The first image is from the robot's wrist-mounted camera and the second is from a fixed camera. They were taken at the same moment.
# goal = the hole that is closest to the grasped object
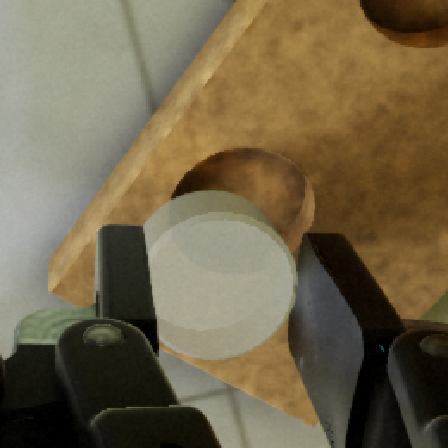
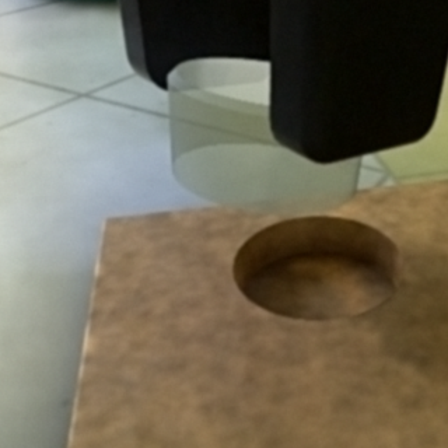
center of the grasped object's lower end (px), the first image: (206, 261)
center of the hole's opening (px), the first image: (241, 213)
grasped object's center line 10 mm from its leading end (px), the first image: (215, 283)
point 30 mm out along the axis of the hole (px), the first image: (269, 304)
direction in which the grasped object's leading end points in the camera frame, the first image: [0.00, -0.33, 0.94]
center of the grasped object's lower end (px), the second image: (267, 175)
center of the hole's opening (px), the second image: (318, 261)
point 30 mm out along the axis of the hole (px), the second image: (312, 63)
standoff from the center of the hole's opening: 1.32 cm
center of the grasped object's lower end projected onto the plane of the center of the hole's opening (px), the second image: (274, 247)
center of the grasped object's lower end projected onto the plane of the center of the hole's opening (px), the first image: (197, 224)

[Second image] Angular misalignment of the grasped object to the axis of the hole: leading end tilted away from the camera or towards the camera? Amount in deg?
towards, 7°

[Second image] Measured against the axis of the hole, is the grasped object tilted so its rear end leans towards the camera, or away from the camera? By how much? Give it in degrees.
away, 7°

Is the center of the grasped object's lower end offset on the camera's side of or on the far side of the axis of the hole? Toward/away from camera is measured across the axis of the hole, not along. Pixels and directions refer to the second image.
far side

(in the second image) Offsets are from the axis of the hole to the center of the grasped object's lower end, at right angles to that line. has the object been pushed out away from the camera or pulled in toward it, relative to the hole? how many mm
pushed out away from the camera, 4.6 mm
